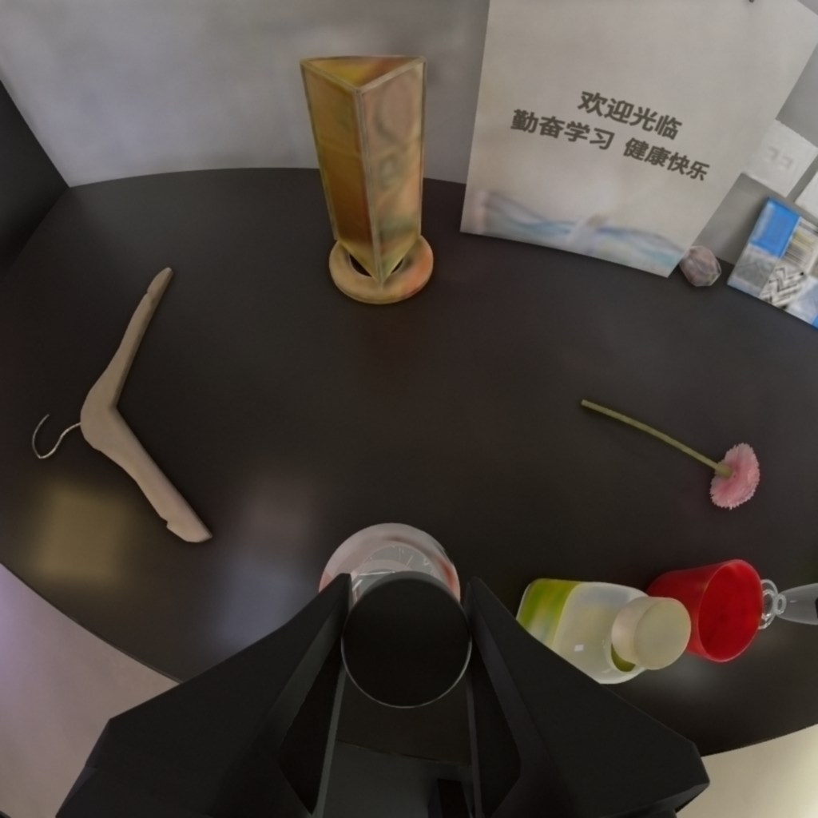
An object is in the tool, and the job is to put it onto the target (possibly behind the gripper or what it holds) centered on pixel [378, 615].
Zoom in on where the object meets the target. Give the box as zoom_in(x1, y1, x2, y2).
zoom_in(250, 480, 500, 730)
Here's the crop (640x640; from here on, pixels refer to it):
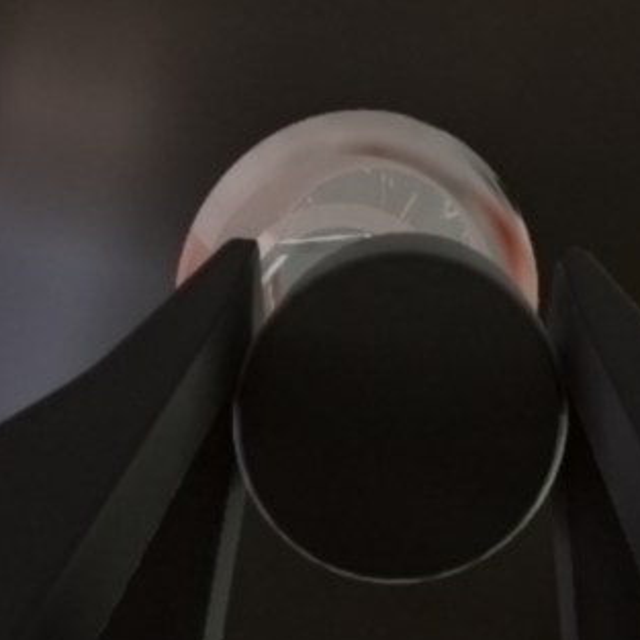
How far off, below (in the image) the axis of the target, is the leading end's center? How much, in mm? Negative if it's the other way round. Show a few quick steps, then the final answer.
Leading end at [402, 387], target at [329, 346]
Gap along the axis ≈ 15.6 mm
Pushed straight on, it lands at [402, 364]
Its miss has a component of 17.2 px toward the bottom of the picture
Scale that way ≈ 8.2 px/mm
Offset = 17.2 / 8.2 = 2.1 mm
=> 2.1
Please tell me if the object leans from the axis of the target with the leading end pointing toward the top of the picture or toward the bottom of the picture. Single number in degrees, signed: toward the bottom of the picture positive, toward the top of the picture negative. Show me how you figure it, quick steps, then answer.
Leading end at [402, 387]
10 mm back along its center line: [401, 412]
If it were straight, that would be at [401, 405]
The difference has a component of 6.9 px toward the bottom of the picture
At about 10.13 px/mm, that's 6.9 / 10.13 = 0.7 mm
Its rear end leans asin(0.7 / 10) = 4° that way, so its leading end points toward the top of the picture
=> -4
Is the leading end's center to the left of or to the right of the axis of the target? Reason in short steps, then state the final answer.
Leading end at [402, 387], target at [329, 346]
Gap along the axis ≈ 15.6 mm
Pushed straight on, it lands at [402, 364]
Its miss has a component of 73.5 px right
Scale that way ≈ 8.66 px/mm
Offset = 73.5 / 8.66 = 8.5 mm
=> Right
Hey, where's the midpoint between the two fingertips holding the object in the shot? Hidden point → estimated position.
[406, 288]
